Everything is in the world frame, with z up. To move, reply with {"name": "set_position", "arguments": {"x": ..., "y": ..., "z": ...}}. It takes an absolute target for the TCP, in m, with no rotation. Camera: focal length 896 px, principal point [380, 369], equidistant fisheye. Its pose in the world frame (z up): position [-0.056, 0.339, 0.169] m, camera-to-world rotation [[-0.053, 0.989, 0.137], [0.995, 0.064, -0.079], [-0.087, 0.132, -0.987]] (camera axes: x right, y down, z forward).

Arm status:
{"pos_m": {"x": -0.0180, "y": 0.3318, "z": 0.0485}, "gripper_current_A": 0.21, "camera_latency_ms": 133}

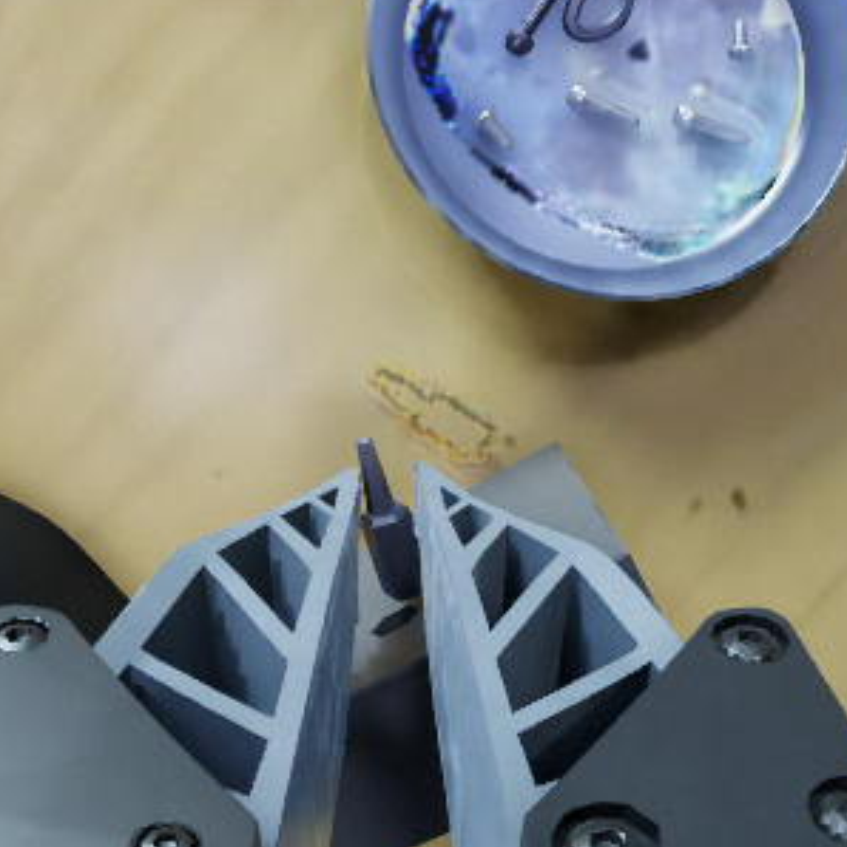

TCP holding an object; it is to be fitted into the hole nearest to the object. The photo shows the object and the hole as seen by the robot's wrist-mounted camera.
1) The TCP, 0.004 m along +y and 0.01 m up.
{"name": "set_position", "arguments": {"x": -0.0180, "y": 0.3358, "z": 0.0585}}
